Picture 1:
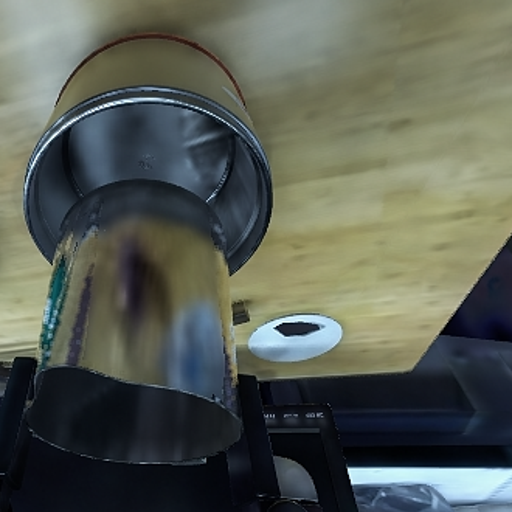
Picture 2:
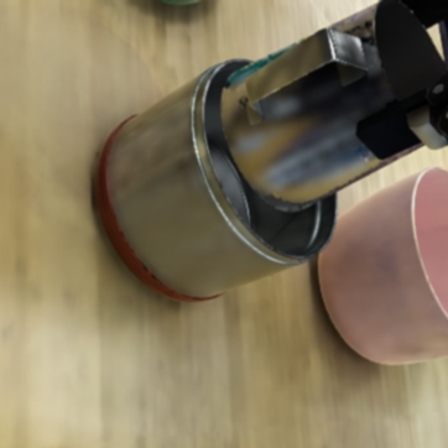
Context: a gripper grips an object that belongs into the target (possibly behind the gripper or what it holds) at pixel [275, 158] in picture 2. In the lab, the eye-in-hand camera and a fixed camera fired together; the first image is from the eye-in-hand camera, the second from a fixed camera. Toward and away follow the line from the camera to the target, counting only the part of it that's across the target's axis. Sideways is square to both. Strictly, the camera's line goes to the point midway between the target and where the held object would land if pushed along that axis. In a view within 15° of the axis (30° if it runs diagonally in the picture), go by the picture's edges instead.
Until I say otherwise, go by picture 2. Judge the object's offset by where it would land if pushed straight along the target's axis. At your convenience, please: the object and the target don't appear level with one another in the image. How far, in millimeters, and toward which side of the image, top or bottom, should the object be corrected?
Toward the bottom, 9.2 mm

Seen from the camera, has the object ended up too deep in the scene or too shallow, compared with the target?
Too shallow
